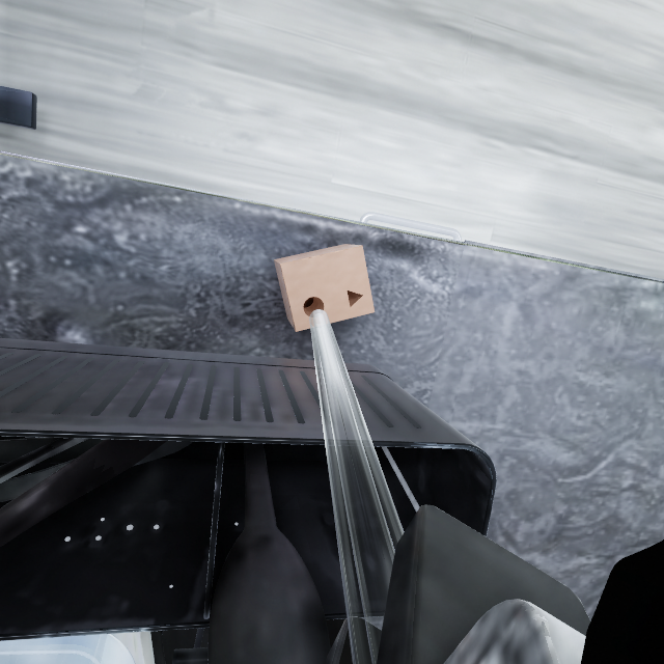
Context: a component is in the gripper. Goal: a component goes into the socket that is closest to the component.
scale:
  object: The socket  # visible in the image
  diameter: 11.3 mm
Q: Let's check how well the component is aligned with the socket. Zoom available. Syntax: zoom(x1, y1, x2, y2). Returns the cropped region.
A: zoom(270, 270, 380, 380)
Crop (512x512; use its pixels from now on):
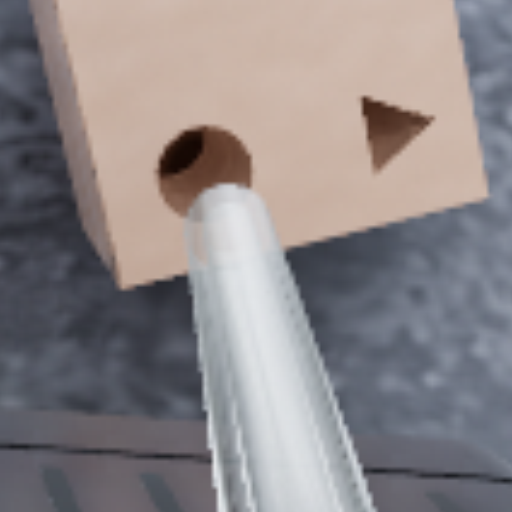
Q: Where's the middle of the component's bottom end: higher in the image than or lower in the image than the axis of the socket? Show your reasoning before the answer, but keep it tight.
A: Leading end at [228, 228], socket at [205, 174]
Gap along the axis ≈ 2.9 mm
Pushed straight in, it lands at [224, 223]
Its miss has a component of 49.8 px down in the image
Scale that way ≈ 8.47 px/mm
Offset = 49.8 / 8.47 = 5.9 mm
So: Lower
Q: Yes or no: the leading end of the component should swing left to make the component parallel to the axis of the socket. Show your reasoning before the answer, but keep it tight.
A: Leading end at [228, 228]
50 mm back along its center line: [252, 330]
If it were straight, that would be at [324, 325]
The difference has a component of 70.9 px left
At about 10.63 px/mm, that's 70.9 / 10.63 = 6.7 mm
Its tail end leans asin(6.7 / 50) = 8° that way, so its leading end points right
So: Yes
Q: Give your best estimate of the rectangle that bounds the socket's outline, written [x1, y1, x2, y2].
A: [157, 126, 252, 222]
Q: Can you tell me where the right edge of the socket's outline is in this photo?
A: [253, 172]
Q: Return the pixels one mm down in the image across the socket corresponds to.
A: 8.5
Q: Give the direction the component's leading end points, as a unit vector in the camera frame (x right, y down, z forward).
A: [-0.07, -0.22, 0.97]
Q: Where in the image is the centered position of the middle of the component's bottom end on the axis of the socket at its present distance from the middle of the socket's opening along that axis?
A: [209, 178]
